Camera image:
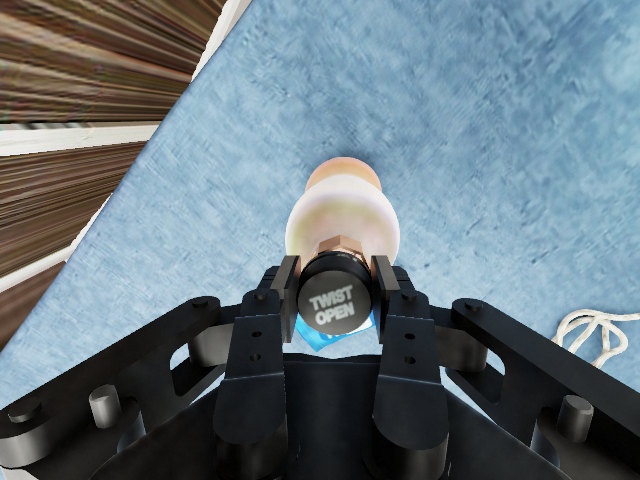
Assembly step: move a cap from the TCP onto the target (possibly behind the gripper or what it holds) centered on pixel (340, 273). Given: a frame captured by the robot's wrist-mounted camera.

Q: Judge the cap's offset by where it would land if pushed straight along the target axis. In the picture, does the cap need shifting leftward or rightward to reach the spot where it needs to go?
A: It needs shifting rightward.
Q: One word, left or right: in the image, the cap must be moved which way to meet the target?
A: right
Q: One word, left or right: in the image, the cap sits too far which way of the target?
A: left
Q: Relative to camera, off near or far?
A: Far
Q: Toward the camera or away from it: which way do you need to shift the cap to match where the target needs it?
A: Toward
